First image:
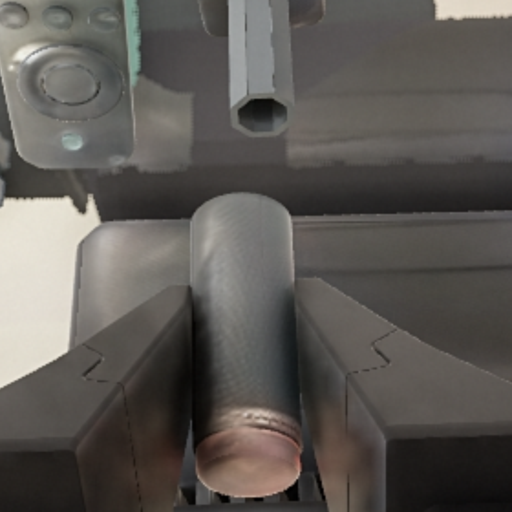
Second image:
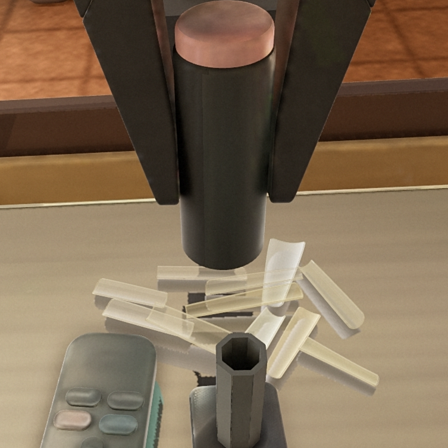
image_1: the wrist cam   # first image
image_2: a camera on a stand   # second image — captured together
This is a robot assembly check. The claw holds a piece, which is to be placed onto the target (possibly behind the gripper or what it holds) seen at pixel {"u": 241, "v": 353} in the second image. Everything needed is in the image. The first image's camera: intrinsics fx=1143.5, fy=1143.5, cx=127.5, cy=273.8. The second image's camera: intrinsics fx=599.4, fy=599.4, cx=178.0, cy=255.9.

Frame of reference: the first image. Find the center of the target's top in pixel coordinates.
(262, 115)
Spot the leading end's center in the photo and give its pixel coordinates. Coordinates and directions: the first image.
(240, 225)
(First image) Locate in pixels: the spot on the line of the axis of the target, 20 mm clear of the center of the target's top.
(265, 196)
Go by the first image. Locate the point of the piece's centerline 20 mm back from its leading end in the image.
(243, 322)
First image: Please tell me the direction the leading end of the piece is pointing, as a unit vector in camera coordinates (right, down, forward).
[0.04, -0.81, 0.59]
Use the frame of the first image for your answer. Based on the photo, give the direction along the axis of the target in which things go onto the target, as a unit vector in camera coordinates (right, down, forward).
[0.04, -0.82, 0.58]
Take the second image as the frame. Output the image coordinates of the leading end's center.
(222, 240)
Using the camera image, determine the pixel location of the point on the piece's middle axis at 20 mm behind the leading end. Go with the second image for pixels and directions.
(223, 162)
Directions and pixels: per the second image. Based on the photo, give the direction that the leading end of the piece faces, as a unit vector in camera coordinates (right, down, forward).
[0.05, 0.69, 0.72]
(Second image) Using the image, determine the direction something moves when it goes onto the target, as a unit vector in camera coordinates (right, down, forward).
[0.05, 0.68, 0.73]
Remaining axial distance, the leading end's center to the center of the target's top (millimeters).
31.6 mm
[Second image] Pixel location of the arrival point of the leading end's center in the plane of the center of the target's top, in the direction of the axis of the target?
(222, 329)
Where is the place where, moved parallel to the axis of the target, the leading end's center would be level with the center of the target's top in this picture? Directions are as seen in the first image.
(238, 91)
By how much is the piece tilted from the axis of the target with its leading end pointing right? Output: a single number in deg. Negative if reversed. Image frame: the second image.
0
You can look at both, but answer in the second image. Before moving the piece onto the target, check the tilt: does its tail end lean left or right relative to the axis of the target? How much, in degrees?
0°
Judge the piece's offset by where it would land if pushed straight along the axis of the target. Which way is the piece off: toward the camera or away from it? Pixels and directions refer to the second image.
Away from the camera, 6.8 mm.
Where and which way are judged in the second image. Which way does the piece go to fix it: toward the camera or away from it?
Toward the camera, 6.8 mm.
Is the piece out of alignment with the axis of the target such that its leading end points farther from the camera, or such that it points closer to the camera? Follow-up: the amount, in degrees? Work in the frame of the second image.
1° closer
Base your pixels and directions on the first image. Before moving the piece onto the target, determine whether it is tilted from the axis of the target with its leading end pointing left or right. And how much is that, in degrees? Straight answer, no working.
0°
